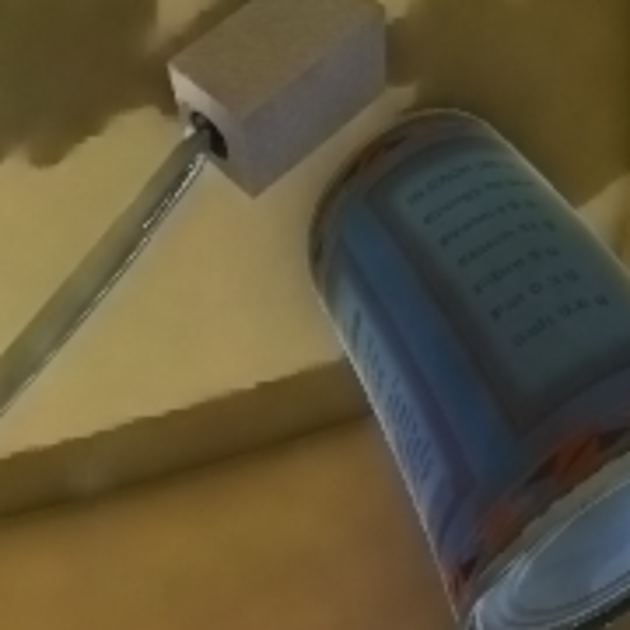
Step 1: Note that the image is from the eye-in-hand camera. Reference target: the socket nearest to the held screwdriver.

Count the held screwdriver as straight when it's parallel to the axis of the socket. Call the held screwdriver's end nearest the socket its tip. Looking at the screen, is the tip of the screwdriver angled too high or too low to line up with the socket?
Too high
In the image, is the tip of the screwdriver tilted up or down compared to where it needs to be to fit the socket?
up
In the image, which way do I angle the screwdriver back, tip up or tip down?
Tip down
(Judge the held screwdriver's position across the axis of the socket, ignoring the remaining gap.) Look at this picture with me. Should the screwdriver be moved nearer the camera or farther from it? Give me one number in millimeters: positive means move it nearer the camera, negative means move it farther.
-4 mm
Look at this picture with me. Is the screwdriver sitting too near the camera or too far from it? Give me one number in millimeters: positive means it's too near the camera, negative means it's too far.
+4 mm
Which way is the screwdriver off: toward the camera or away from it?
Toward the camera, 4 mm.
